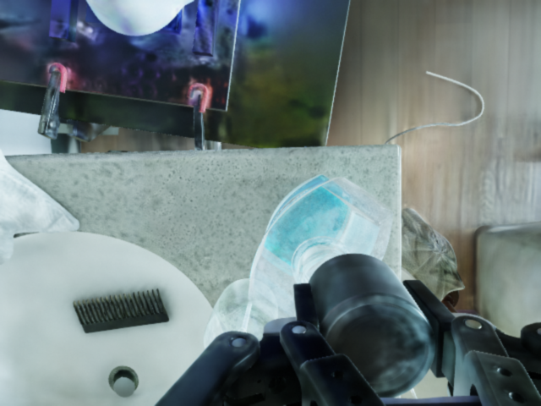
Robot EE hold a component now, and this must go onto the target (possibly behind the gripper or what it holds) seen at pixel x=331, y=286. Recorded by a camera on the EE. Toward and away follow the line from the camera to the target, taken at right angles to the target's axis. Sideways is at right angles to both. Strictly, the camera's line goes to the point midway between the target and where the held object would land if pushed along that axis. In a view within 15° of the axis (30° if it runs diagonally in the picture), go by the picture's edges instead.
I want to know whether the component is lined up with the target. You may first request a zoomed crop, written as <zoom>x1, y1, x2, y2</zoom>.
<zoom>260, 200, 450, 390</zoom>
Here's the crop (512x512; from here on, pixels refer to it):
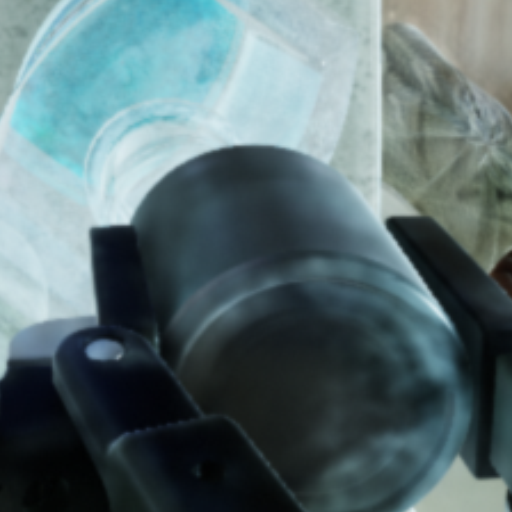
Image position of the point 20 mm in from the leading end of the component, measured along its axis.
(277, 320)
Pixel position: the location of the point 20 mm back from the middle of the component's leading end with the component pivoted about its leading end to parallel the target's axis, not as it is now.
(276, 308)
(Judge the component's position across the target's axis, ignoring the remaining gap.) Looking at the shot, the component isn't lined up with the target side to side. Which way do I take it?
Left
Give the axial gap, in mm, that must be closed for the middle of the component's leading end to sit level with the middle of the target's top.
42.6 mm
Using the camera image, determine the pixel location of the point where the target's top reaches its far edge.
(226, 307)
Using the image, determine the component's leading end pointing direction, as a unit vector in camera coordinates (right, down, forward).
[0.03, -0.19, 0.98]
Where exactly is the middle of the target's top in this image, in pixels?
(191, 233)
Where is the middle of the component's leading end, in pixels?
(251, 262)
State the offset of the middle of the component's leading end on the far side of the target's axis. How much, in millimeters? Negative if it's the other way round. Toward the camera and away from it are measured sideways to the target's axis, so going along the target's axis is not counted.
-6.1
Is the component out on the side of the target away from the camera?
No
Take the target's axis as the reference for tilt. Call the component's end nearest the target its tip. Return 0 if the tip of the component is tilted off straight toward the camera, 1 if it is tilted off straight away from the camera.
0
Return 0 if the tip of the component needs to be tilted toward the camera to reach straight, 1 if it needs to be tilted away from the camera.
1
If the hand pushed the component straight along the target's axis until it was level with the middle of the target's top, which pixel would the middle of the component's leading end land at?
(213, 192)
